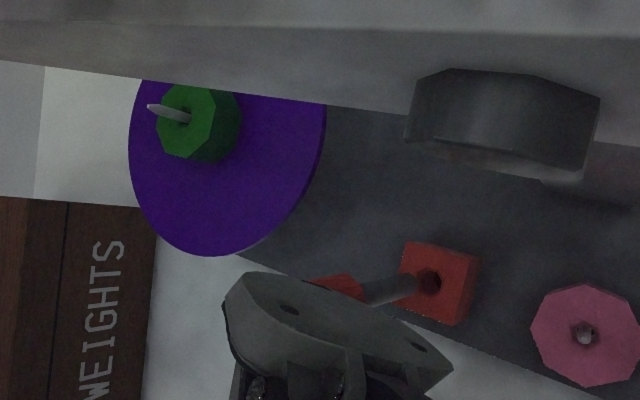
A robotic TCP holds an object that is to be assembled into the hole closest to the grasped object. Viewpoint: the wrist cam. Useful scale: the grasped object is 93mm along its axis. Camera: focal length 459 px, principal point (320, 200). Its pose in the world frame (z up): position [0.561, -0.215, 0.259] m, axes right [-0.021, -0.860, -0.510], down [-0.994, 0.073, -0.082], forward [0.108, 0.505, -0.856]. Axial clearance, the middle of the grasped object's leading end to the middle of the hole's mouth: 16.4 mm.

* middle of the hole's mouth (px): (428, 282)
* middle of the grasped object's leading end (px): (412, 282)
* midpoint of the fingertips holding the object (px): (288, 298)
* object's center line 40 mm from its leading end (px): (358, 297)
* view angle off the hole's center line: 18°
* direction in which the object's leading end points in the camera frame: [0.67, -0.01, 0.74]
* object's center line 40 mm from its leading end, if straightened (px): (376, 290)
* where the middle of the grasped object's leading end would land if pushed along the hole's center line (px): (423, 280)
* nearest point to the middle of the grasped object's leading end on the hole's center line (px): (417, 285)
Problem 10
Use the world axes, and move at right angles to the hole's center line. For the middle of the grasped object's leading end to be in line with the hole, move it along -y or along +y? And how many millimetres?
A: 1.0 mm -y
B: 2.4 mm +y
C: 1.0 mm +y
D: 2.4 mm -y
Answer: D
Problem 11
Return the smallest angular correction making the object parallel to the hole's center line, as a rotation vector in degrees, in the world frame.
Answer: [11, 4, 0]
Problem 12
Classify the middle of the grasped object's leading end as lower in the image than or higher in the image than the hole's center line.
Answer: higher
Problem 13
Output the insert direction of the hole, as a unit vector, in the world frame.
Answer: [0.00, 0.00, -1.00]
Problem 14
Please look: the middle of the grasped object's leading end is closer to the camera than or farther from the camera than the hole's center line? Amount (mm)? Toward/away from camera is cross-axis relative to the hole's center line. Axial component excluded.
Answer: farther, 2.1 mm
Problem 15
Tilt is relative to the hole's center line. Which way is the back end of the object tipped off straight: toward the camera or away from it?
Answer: The back end is tipped away from the camera.
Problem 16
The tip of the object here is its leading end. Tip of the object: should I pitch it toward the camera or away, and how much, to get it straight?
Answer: Away, 12°
